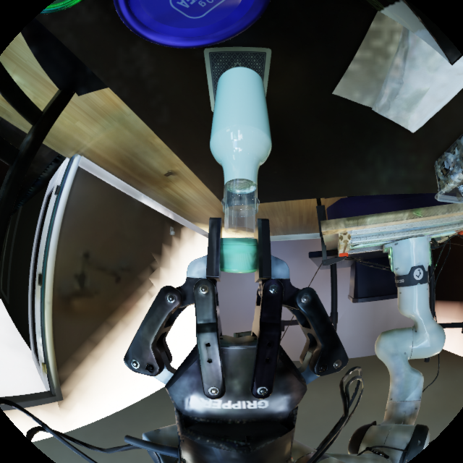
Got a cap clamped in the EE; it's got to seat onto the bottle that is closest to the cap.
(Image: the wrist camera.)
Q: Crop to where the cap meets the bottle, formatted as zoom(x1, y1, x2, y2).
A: zoom(180, 180, 280, 280)
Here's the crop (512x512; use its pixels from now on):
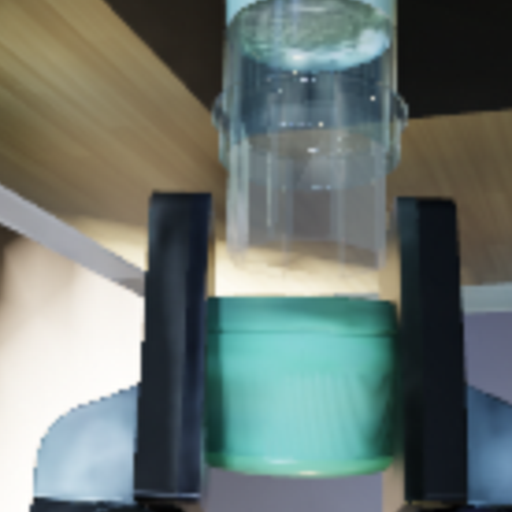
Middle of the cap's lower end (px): [301, 301]
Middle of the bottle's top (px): [308, 260]
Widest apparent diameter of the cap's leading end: 205 px
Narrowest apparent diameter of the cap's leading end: 13 px
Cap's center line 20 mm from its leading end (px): [295, 462]
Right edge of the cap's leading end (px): [404, 304]
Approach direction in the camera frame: [0.02, -0.96, 0.27]
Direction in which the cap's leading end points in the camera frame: [0.03, -0.99, 0.10]
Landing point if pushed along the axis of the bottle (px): [301, 265]
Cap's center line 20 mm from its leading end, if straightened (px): [298, 462]
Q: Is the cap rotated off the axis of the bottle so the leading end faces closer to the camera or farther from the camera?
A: Closer
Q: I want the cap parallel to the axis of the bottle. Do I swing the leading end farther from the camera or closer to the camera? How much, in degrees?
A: Farther, 10°
